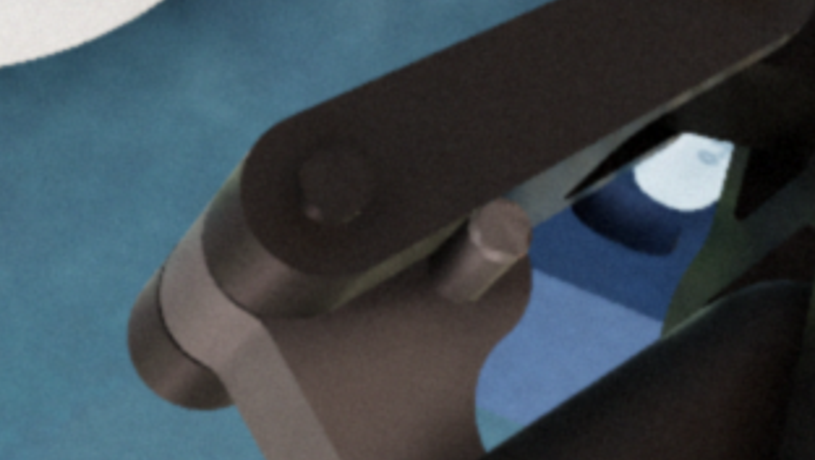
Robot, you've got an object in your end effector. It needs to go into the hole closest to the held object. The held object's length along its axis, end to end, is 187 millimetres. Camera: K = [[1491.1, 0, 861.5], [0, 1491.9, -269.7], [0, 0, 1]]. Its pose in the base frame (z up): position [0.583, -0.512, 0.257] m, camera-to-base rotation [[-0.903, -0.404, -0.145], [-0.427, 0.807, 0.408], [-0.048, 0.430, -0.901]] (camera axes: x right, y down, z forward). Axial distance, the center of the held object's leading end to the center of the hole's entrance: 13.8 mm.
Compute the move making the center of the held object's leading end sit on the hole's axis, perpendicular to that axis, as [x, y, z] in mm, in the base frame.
[0.8, 0.0, -7.2]
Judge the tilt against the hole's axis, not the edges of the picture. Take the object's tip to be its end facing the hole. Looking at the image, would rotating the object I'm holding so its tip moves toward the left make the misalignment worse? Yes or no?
Yes
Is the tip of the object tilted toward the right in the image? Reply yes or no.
no
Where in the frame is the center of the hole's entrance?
[626, 216]
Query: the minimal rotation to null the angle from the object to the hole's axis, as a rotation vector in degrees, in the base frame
[12, 0, 12]
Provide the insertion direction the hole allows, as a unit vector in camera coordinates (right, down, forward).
[-0.43, 0.81, 0.41]
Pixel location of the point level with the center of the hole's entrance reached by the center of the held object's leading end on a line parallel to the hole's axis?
[622, 249]
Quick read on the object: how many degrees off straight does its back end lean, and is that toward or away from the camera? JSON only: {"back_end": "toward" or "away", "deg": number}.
{"back_end": "toward", "deg": 10}
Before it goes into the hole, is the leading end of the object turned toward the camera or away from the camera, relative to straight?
away
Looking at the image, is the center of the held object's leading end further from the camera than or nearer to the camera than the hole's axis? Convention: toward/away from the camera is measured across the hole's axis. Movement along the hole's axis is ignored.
nearer
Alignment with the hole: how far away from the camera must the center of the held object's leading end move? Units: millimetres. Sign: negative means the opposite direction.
+6.9
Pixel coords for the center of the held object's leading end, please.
[653, 192]
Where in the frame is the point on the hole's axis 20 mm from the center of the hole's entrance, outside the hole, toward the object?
[671, 134]
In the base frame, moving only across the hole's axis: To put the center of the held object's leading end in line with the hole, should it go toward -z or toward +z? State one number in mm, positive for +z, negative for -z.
-7.2
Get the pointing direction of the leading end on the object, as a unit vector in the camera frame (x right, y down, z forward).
[-0.58, 0.61, 0.54]
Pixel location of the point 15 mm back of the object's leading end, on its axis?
[702, 150]
